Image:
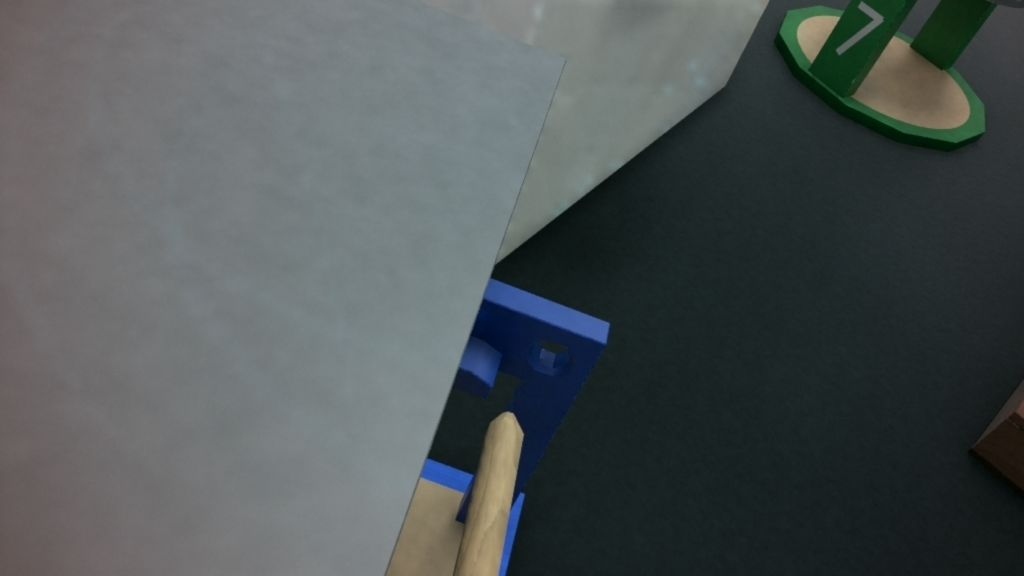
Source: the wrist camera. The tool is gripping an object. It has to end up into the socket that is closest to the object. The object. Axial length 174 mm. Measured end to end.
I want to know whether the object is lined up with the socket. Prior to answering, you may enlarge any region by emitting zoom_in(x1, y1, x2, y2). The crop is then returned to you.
zoom_in(420, 260, 700, 540)
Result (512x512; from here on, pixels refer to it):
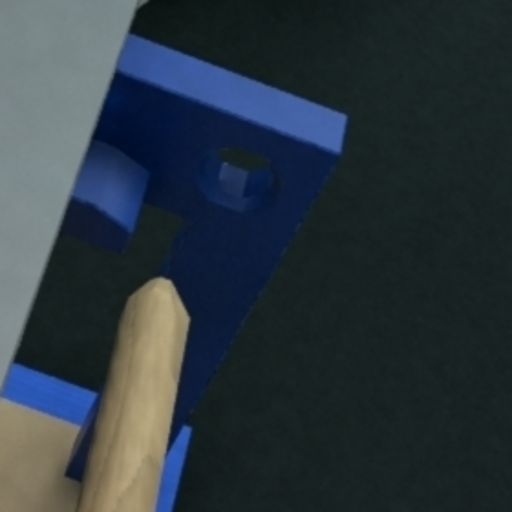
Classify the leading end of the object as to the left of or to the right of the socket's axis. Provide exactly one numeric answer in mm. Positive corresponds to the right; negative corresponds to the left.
-6
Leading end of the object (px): (161, 287)
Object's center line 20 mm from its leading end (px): (139, 395)
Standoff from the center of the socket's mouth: 22 mm
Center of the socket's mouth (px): (237, 178)
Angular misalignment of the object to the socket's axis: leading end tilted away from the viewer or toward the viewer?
Away
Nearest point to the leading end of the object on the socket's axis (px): (206, 303)
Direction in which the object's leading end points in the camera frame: [0.13, -0.51, 0.85]
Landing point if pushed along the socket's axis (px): (196, 163)
